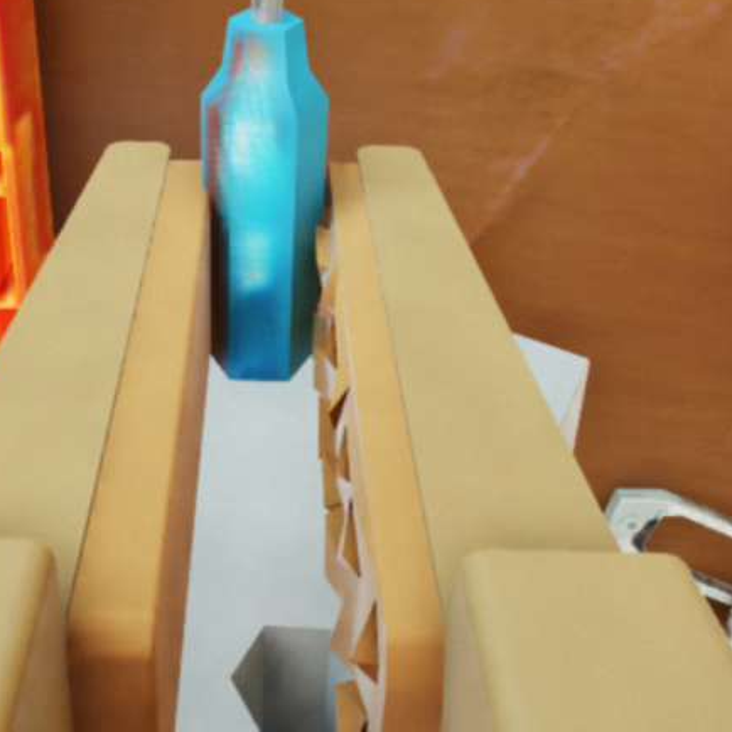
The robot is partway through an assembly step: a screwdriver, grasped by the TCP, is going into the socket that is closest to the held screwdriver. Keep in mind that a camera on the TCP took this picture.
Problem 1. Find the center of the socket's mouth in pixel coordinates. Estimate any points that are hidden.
(299, 681)
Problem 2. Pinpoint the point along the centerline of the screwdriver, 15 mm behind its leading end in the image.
(263, 166)
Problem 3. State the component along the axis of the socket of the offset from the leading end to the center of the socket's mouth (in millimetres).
37.3
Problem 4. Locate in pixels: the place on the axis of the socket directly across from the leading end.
(314, 333)
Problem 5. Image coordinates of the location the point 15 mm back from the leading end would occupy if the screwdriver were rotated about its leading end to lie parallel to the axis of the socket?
(262, 164)
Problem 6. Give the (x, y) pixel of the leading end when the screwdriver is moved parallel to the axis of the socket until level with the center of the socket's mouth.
(254, 711)
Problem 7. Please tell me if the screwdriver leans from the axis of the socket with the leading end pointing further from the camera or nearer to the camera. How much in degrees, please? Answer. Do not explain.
1° further
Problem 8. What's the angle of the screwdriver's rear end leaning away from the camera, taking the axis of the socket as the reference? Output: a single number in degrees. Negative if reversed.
-1
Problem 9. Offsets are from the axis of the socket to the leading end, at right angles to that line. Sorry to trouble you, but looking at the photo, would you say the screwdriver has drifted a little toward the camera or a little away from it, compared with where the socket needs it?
toward
